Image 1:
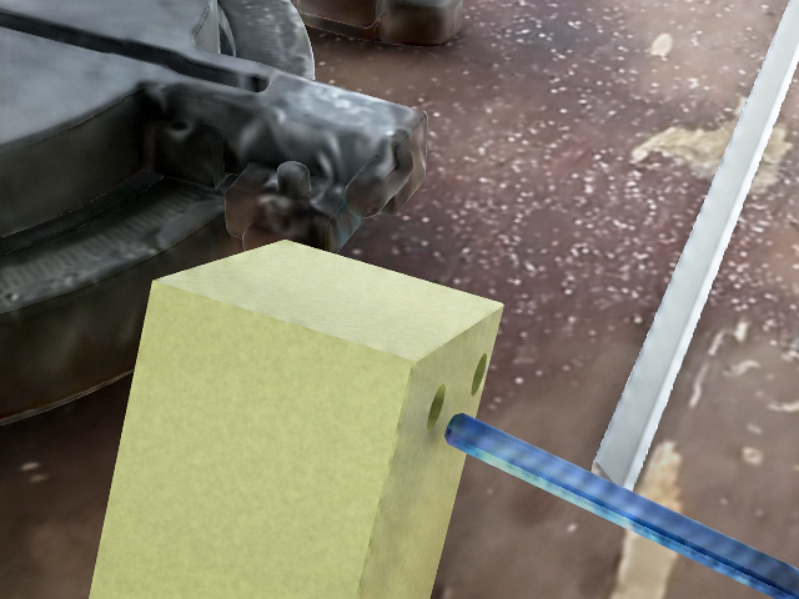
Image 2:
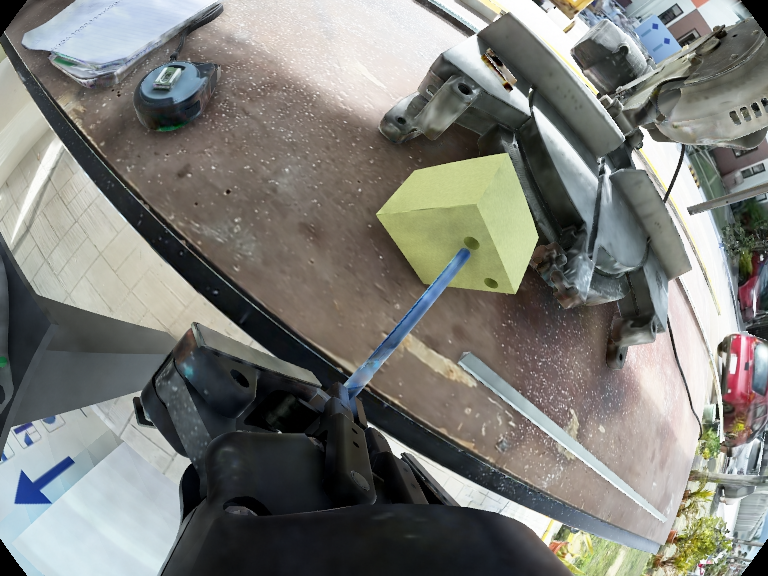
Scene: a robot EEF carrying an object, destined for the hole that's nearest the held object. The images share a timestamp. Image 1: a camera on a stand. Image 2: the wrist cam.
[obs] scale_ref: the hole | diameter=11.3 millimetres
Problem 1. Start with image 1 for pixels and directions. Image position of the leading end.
(450,426)
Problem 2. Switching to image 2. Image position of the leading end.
(466,251)
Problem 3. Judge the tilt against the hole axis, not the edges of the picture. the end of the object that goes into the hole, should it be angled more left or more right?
left
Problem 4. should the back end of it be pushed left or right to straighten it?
right
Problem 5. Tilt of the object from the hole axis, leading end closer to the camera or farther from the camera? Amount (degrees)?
2° closer
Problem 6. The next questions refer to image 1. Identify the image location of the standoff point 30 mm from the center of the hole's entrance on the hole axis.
(565,448)
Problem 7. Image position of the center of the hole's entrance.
(436,407)
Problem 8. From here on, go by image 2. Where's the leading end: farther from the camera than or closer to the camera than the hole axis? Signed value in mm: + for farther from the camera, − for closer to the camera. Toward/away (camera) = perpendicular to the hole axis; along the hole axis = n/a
+6.2
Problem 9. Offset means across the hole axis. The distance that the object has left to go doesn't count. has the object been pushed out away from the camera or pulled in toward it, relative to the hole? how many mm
pushed out away from the camera, 6.2 mm
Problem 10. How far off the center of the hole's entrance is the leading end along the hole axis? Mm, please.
3.2 mm
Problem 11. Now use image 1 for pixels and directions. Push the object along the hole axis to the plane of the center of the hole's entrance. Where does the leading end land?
(437,421)
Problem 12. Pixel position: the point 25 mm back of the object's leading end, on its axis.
(550,473)
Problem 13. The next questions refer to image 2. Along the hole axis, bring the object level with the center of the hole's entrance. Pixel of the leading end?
(468,248)
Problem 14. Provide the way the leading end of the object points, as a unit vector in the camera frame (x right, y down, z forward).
[0.64, -0.70, 0.32]
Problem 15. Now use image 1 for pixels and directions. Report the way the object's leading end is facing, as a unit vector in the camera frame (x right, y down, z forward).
[-0.88, -0.39, 0.27]
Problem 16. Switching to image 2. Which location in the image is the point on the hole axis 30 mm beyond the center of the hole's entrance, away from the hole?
(451,278)
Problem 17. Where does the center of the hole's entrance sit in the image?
(471,243)
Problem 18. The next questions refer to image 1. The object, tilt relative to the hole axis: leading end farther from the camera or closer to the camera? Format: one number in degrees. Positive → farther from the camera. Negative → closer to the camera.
+1
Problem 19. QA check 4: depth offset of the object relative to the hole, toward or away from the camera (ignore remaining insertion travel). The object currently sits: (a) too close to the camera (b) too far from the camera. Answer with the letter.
b
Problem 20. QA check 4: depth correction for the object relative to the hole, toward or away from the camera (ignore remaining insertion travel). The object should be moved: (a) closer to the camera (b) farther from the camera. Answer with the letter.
a
